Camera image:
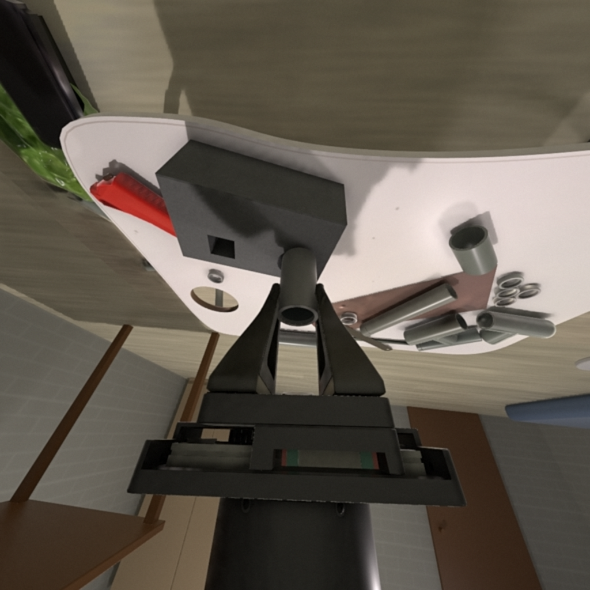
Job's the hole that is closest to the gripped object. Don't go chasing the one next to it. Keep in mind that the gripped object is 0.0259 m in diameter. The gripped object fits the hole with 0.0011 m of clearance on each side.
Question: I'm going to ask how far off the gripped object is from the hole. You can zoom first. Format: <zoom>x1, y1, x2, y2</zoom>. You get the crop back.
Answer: <zoom>230, 220, 370, 360</zoom>
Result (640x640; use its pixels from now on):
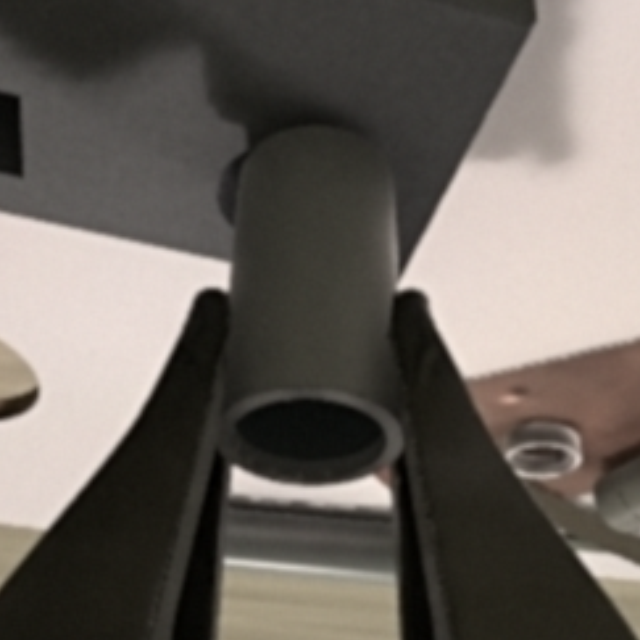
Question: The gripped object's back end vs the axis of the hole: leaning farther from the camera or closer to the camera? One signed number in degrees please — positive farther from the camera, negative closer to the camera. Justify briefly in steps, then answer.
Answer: If it were straight, the gripped object would be seen about 46° from end-on
It's seen about 43° from end-on
Its back end leans 46 - 43 = 3° closer to the camera, so its leading end points farther from the camera
So: -3
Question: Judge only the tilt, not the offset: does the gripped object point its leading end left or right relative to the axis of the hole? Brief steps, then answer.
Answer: Leading end at (316, 185)
50 mm back along its center line: (308, 440)
If it were straight, that would be at (285, 446)
The difference has a component of 22.2 px right
At about 7.31 px/mm, that's 22.2 / 7.31 = 3.0 mm
Its back end leans asin(3.0 / 50) = 3° that way, so its leading end points left
So: left
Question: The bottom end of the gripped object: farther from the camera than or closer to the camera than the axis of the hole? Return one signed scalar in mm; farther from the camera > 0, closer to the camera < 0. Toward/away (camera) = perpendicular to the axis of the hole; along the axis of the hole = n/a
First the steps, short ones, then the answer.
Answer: Leading end at (316, 185), hole at (293, 202)
Gap along the axis ≈ 3.5 mm
Pushed straight in, it lands at (318, 170)
Its miss has a component of 34.5 px closer to the camera
Scale that way ≈ 4.04 px/mm
Offset = 34.5 / 4.04 = 8.5 mm
So: -8.5
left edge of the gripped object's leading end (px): (239, 178)
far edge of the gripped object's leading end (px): (309, 238)
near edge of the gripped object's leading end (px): (324, 124)
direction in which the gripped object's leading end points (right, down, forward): [0.03, -0.80, 0.60]
